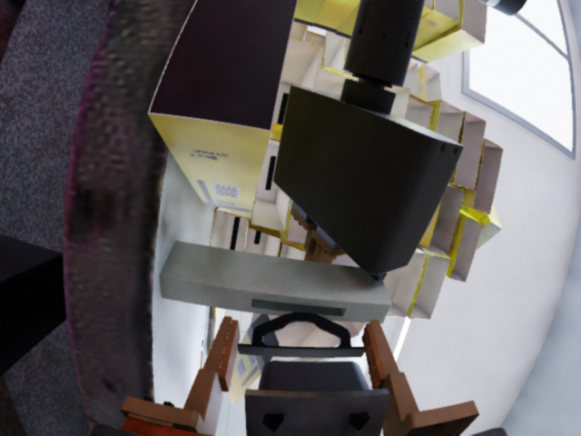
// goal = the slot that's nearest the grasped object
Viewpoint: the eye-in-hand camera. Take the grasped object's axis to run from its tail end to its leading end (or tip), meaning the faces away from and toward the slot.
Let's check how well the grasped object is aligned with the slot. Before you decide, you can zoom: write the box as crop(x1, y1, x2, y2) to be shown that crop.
crop(210, 220, 410, 420)
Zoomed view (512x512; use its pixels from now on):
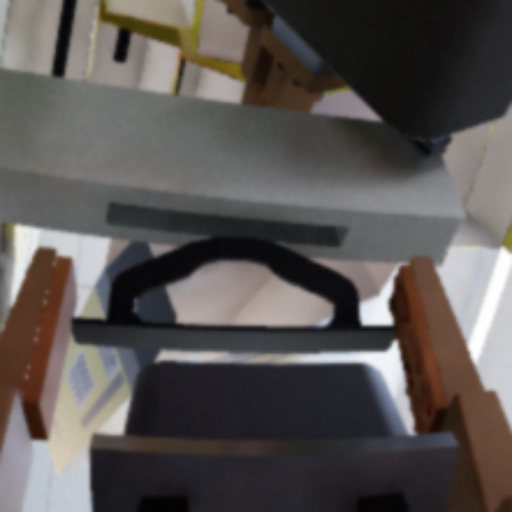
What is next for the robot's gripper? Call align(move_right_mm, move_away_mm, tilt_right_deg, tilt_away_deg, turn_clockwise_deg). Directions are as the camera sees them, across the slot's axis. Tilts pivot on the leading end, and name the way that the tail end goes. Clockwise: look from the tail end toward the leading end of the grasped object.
align(-0.9, 6.0, 5, -7, 11)
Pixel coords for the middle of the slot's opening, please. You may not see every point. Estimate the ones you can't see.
(230, 227)
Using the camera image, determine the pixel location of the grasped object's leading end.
(235, 238)
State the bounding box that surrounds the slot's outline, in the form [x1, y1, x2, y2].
[105, 202, 350, 247]
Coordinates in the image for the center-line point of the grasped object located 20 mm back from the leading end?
(234, 321)
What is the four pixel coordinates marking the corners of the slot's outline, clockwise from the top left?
(109, 202), (350, 227), (340, 247), (105, 223)
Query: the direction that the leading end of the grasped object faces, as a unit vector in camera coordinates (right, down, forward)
[0.03, -0.60, 0.80]
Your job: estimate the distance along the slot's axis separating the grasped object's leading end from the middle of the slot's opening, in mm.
8.7 mm
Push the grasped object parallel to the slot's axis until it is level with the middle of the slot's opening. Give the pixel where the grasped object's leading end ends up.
(232, 209)
